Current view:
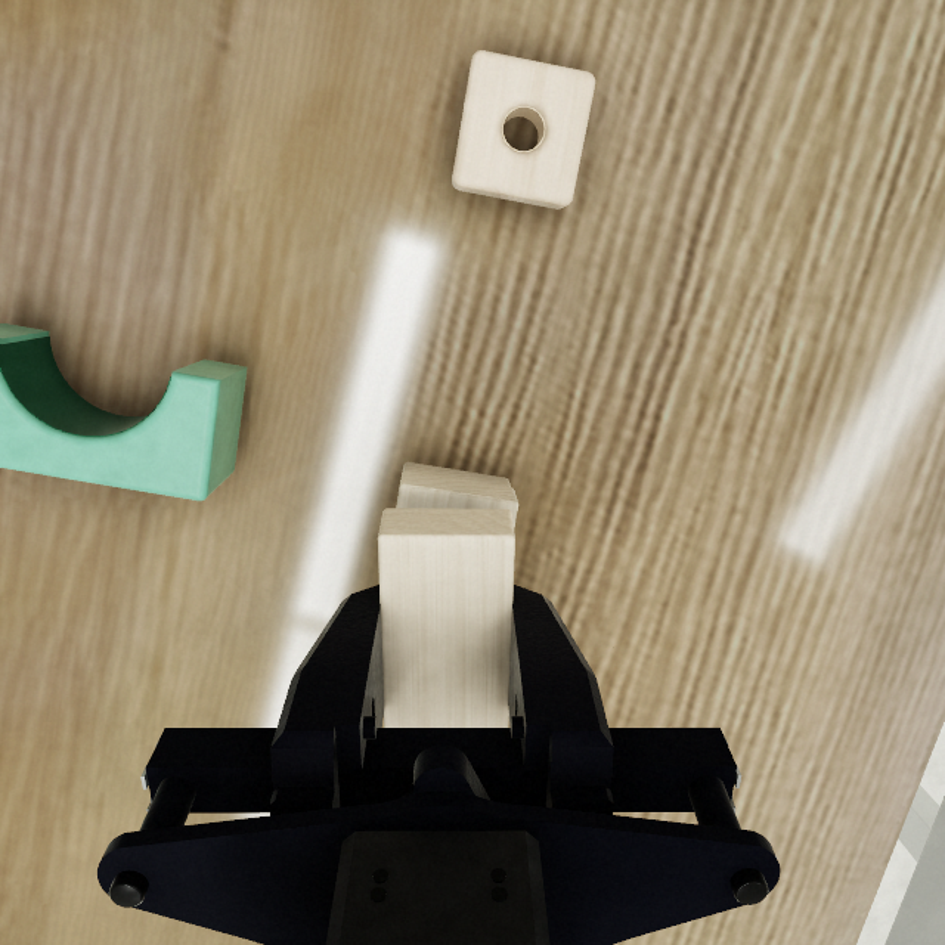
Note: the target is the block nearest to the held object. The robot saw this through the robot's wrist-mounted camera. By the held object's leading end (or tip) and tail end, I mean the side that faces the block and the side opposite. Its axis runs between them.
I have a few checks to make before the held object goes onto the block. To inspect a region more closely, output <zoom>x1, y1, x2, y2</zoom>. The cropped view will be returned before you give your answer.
<zoom>260, 400, 700, 840</zoom>
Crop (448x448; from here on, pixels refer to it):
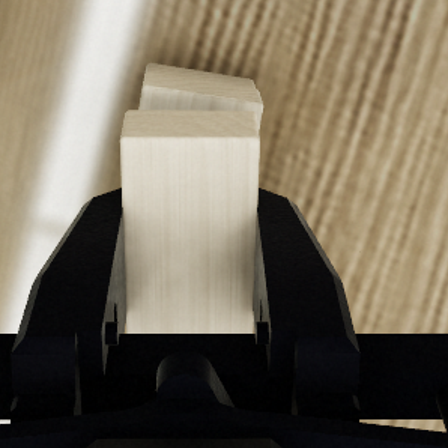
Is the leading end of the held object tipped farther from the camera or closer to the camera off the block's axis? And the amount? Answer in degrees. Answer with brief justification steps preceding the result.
Leading end at [190, 225]
10 mm back along its center line: [190, 250]
If it were straight, that would be at [191, 244]
The difference has a component of 6.8 px farther from the camera
At about 4.33 px/mm, that's 6.8 / 4.33 = 1.6 mm
Its tail end leans asin(1.6 / 10) = 9° that way, so its leading end points closer to the camera
Answer: closer, 9°
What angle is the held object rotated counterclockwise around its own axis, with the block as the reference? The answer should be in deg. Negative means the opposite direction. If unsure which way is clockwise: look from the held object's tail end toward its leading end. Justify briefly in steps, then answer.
Across its leading end, its midline runs from [129, 224] to [252, 225]
Matched to the block, that would run from [129, 216] to [251, 233]
So it's rolled about 9° counterclockwise
Answer: 9
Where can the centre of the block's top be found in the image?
[183, 213]
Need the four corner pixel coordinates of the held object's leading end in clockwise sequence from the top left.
[125, 108], [256, 109], [249, 329], [132, 328]
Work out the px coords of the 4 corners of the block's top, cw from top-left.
[141, 83], [266, 102], [222, 333], [105, 317]
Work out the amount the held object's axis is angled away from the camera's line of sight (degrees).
33°
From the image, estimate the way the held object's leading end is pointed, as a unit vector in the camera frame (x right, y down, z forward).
[-0.01, -0.39, 0.92]
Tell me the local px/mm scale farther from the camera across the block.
4.0
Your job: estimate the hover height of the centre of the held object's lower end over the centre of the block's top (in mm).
6.3 mm
